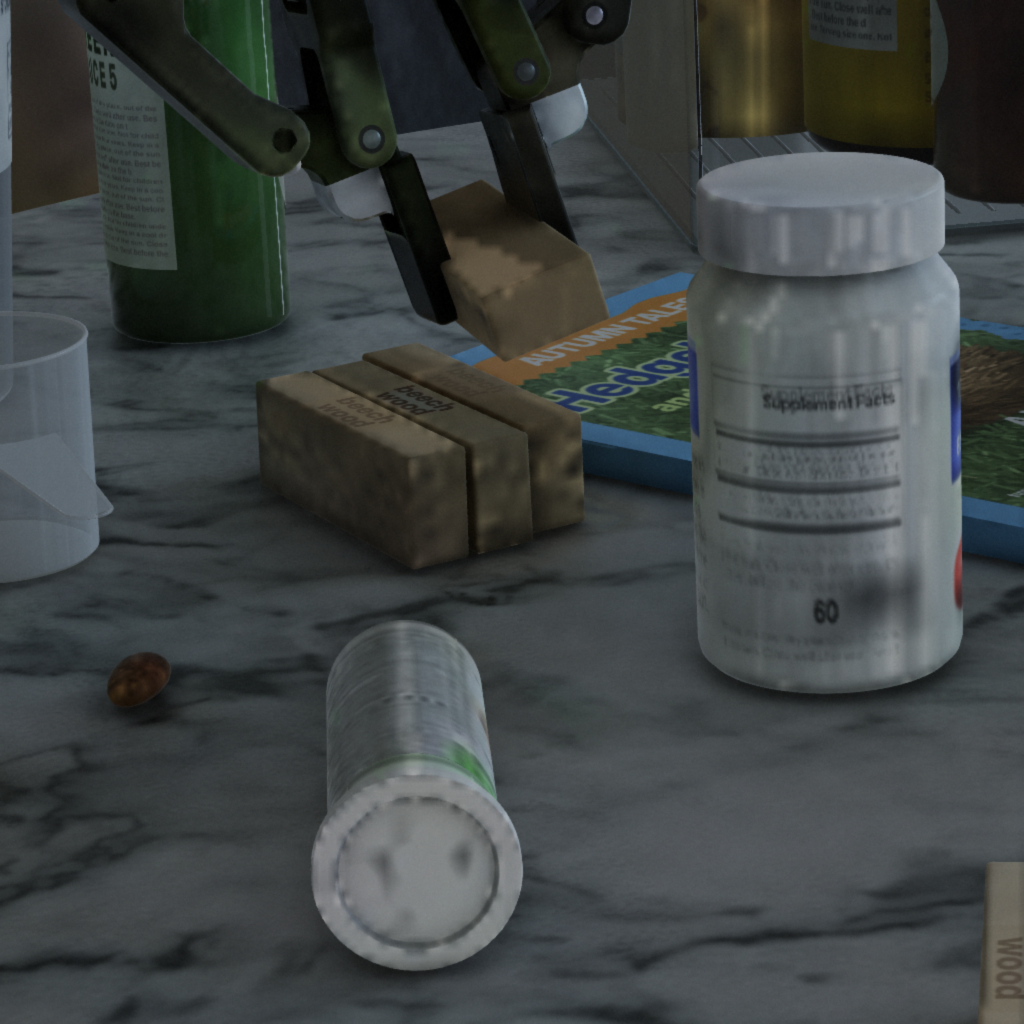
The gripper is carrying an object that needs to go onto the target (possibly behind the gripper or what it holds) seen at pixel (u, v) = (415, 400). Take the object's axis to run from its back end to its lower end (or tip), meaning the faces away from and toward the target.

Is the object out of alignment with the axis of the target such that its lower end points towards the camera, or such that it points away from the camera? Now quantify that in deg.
4.5° away
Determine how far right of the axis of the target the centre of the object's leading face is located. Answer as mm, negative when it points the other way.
+20.8
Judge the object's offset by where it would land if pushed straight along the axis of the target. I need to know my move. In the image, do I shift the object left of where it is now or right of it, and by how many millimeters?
Left of it, 20.8 mm
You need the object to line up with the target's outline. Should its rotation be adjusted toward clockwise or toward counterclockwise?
It should be adjusted toward counterclockwise.
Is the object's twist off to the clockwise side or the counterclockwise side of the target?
clockwise
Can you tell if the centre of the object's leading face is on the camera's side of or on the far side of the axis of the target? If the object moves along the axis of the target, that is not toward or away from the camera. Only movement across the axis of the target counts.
camera's side
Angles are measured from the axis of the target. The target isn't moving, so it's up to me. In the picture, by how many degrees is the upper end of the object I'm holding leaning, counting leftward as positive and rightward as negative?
14.4°
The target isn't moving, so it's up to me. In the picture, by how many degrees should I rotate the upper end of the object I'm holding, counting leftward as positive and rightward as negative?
-14.4°
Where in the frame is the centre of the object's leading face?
[504, 299]
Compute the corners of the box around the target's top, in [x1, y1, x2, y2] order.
[308, 358, 529, 445]
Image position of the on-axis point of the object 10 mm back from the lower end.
[490, 258]
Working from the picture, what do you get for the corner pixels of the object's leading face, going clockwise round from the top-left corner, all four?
[404, 280], [504, 239], [613, 320], [504, 365]
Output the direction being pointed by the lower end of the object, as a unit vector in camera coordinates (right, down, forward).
[0.29, 0.88, 0.38]
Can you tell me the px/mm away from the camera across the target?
1.3
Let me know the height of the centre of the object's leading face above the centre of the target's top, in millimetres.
25.9
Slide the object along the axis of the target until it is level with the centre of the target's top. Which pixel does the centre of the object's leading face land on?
[510, 413]
